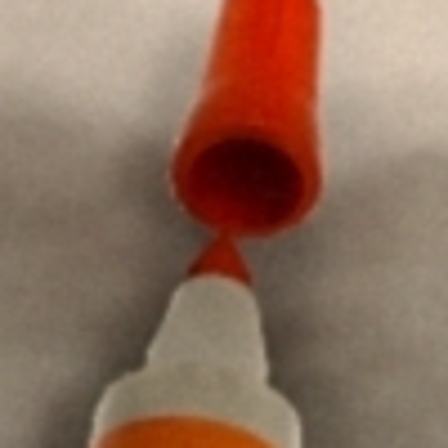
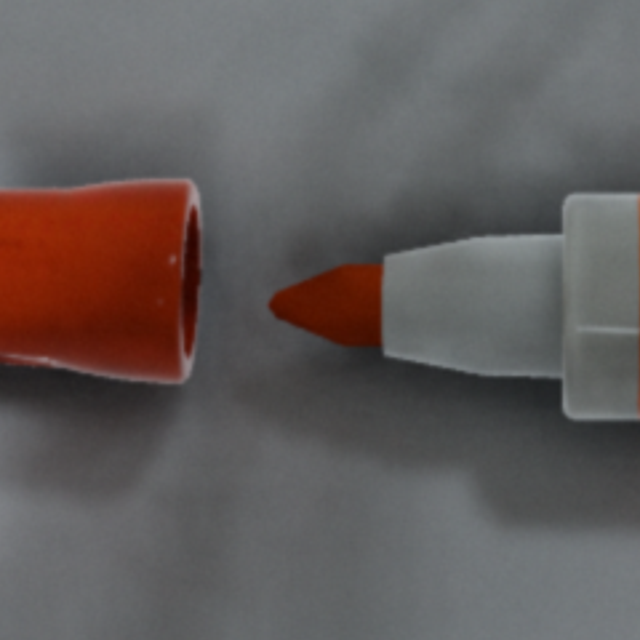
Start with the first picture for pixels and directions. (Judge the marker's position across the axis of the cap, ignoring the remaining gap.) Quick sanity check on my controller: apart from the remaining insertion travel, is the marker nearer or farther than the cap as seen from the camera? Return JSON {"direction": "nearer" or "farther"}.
{"direction": "farther"}
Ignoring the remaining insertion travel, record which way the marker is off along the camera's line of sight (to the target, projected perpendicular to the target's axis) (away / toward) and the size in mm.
Away, 2 mm
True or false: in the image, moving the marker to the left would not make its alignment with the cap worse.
False
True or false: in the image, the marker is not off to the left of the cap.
False
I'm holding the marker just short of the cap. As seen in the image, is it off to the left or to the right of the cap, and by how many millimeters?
To the left, 1 mm
